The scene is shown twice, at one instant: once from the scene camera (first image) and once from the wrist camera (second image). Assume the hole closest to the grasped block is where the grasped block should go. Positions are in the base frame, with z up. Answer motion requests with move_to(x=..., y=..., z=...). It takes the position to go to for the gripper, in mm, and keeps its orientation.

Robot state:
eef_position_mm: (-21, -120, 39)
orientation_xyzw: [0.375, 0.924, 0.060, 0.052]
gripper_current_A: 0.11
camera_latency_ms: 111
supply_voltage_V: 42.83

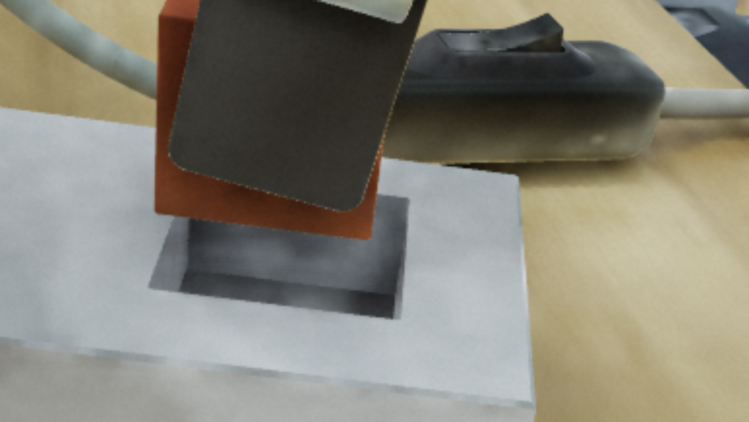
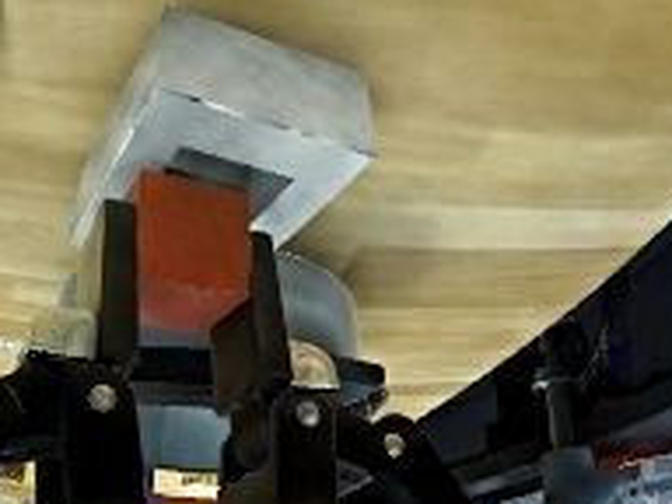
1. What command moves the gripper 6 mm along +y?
move_to(x=-21, y=-114, z=39)
